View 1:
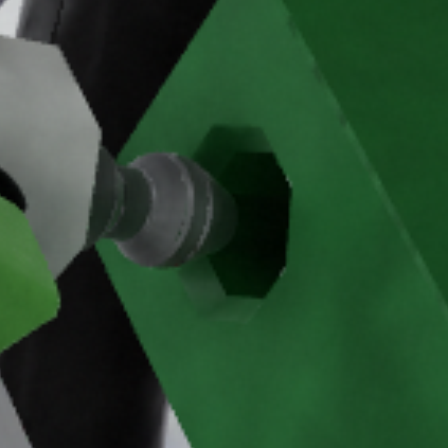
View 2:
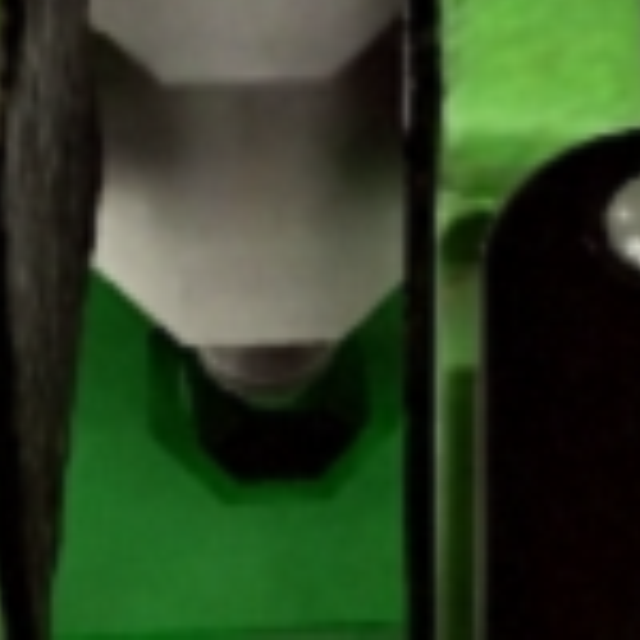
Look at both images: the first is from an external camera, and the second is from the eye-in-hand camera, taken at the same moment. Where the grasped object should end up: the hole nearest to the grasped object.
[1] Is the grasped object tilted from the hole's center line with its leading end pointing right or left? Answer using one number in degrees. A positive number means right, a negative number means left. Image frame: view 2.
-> -3
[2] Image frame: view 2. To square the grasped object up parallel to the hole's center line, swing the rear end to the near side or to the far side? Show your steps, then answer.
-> If it were straight, the grasped object would be seen about 19° from end-on
It's seen about 28° from end-on
Its rear end leans 28 - 19 = 9° to the far side, so its leading end points to the near side
Final answer: Near side
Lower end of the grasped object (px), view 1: (218, 220)
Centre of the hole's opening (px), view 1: (230, 223)
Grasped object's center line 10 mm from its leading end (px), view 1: (98, 199)
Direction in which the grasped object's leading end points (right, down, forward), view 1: [0.80, 0.08, 0.59]
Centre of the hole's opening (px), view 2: (273, 379)
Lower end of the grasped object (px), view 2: (269, 373)
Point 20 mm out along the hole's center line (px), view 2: (249, 224)
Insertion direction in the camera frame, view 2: [0.07, 0.54, 0.84]
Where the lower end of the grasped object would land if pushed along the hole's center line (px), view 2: (270, 378)
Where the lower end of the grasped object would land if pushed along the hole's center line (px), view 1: (229, 221)
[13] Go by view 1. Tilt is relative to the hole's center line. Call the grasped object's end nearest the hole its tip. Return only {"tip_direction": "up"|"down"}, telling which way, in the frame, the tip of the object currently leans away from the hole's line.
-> {"tip_direction": "down"}
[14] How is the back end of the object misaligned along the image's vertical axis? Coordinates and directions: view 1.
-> Tilted up
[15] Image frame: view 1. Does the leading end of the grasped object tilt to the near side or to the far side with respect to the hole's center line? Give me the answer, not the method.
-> Far side
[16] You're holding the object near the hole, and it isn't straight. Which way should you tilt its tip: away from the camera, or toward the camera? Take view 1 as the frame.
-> toward
